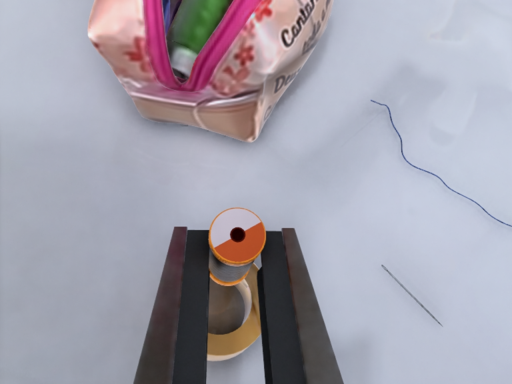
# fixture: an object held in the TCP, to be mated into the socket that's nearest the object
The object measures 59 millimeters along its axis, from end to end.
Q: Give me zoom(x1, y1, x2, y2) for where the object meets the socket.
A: zoom(110, 154, 340, 384)
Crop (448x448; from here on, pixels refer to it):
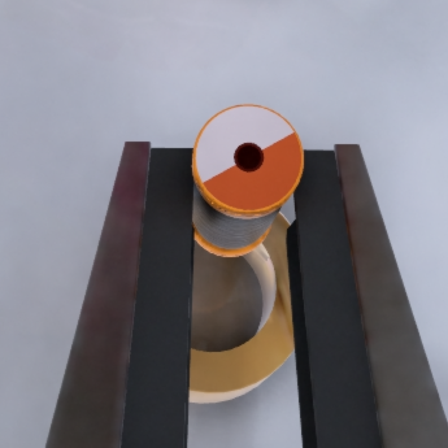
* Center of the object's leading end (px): x=229, y=214
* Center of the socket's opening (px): x=211, y=283
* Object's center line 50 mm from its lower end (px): x=245, y=167
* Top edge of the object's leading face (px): x=230, y=172
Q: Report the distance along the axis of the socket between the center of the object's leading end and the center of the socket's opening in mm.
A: Unclear when looking along the axis: about 0 to 14 mm. A side view would help.
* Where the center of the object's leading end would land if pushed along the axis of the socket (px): x=224, y=226
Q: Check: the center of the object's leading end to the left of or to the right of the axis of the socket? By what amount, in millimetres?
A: Right, 2.6 mm
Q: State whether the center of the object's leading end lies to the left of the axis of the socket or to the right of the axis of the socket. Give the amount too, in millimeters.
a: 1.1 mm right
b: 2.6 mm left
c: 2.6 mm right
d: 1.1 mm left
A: c
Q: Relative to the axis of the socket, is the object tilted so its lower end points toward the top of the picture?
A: Yes
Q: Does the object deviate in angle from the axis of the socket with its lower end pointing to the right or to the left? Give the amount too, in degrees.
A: Right, 3 degrees
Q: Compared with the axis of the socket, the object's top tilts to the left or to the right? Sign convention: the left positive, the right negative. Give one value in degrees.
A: 3
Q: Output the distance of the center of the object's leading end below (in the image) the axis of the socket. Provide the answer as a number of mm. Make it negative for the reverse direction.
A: -12.4
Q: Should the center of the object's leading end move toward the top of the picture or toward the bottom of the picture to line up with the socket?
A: Down
